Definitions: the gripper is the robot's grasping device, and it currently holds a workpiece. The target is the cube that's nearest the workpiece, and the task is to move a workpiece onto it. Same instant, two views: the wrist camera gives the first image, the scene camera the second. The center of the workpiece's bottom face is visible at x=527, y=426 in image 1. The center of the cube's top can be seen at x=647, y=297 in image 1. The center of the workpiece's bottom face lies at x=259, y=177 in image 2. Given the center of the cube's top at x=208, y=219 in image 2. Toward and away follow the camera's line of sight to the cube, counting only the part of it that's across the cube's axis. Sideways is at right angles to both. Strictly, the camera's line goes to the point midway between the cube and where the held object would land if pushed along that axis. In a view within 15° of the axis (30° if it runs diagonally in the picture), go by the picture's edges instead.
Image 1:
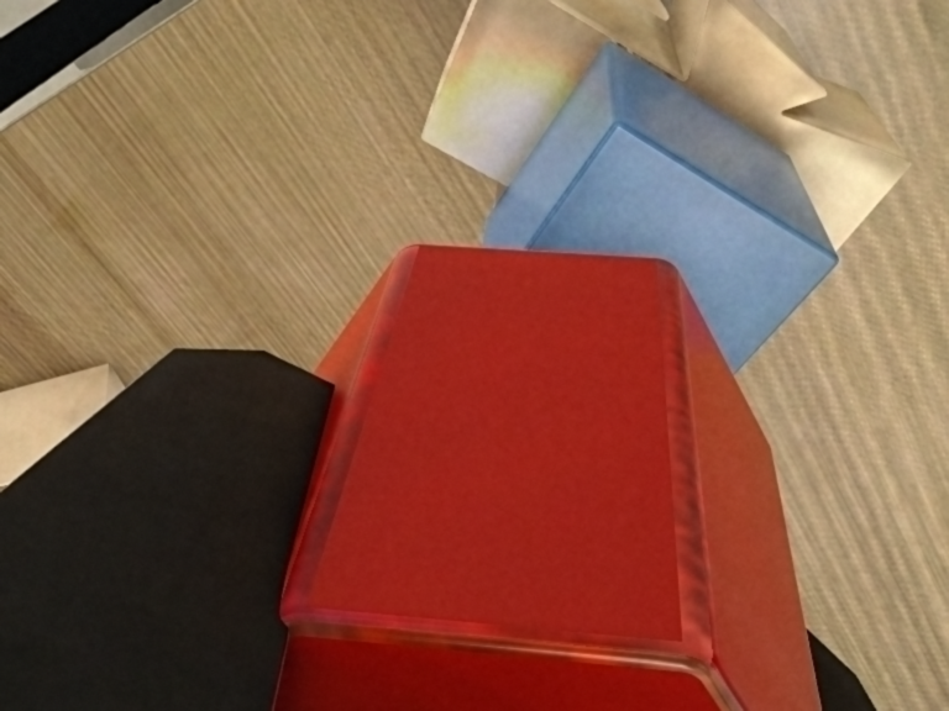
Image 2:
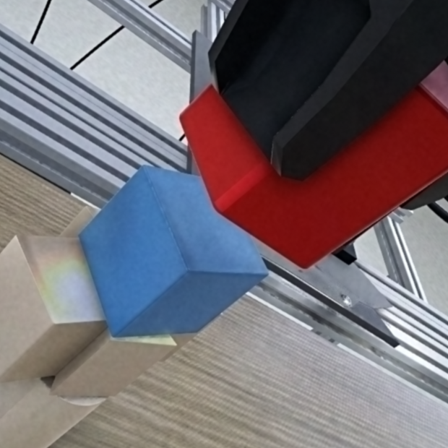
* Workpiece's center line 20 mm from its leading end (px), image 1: x=509, y=589
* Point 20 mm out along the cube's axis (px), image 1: x=660, y=401
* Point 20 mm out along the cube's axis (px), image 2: x=262, y=169
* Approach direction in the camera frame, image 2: [-0.64, 0.62, 0.45]
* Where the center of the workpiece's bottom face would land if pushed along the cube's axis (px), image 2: x=189, y=241
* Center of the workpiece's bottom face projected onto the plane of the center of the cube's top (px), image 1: x=535, y=301
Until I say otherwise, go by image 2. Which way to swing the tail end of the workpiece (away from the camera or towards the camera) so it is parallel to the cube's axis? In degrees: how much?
2 degrees away
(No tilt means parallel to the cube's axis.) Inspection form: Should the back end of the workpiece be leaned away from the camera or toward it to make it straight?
The back end should be leaned 2° away from the camera.
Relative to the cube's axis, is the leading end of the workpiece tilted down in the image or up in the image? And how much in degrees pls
3 degrees up
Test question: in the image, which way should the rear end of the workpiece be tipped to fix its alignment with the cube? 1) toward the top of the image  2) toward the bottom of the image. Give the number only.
1
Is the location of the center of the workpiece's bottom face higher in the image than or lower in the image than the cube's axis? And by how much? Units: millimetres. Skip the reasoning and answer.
0.8 mm lower
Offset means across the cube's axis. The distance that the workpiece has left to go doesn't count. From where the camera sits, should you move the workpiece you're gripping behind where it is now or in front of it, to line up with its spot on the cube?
Behind
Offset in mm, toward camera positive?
12.7 mm
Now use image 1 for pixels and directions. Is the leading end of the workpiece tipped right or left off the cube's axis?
Right
